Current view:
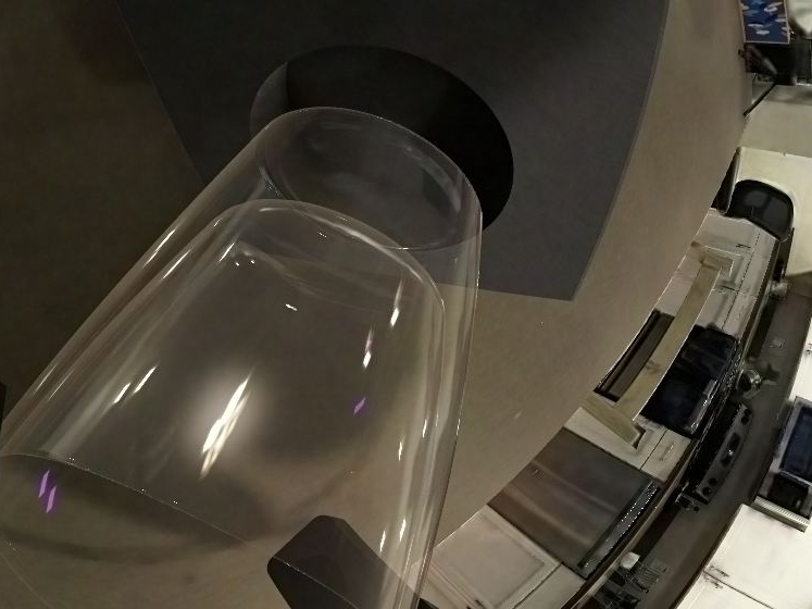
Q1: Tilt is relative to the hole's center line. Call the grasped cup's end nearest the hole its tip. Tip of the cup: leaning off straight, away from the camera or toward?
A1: Toward
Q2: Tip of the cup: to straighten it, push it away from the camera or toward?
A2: Away
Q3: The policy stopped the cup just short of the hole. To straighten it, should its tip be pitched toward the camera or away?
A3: Its tip should be pitched away from the camera.
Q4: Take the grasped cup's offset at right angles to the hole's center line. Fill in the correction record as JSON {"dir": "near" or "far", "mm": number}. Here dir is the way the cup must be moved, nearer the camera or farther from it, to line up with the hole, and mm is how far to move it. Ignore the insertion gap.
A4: {"dir": "near", "mm": 3.1}
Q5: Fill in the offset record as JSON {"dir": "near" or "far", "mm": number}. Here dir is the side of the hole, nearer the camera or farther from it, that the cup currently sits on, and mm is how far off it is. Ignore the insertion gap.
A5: {"dir": "far", "mm": 3.1}
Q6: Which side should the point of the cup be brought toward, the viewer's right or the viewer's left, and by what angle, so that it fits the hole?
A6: The viewer's left, 2.7°
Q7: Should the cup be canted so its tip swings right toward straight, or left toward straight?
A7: Left
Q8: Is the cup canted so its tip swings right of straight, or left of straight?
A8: Right
